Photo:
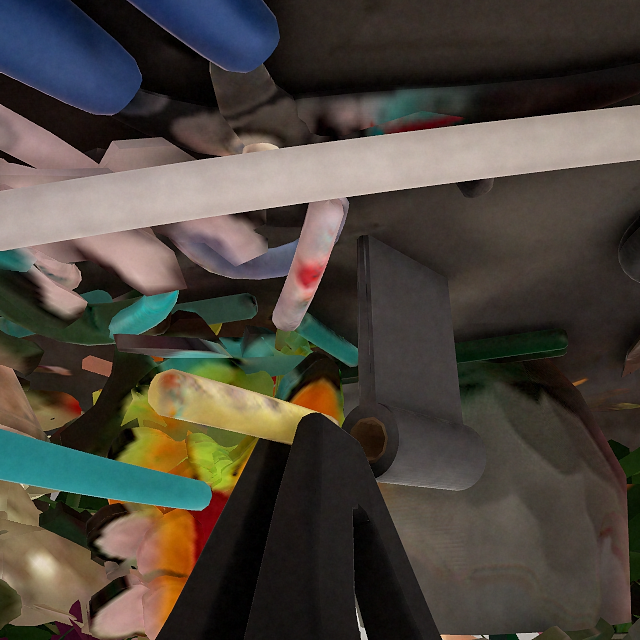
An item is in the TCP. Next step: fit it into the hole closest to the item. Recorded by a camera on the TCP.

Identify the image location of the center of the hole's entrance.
(367, 440)
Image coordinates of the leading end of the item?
(333, 436)
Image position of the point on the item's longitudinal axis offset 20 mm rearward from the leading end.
(246, 413)
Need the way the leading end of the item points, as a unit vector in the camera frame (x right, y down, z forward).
[0.67, 0.30, 0.67]
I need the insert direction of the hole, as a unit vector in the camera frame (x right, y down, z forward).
[0.67, 0.25, 0.70]
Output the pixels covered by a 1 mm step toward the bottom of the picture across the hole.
5.7
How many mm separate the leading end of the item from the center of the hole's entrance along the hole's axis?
7.0 mm
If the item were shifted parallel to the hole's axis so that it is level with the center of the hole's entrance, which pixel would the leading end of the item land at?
(359, 440)
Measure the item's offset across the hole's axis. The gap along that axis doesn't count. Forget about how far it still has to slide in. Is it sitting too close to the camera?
No
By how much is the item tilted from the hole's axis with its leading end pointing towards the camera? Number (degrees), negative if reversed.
1
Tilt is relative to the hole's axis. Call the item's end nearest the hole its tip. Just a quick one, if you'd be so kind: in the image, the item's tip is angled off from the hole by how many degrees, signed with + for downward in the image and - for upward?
+3°
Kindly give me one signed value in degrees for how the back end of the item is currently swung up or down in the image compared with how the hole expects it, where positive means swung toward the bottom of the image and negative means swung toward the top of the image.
-3°
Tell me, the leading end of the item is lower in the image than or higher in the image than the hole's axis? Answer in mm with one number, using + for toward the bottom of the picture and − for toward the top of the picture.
0.3
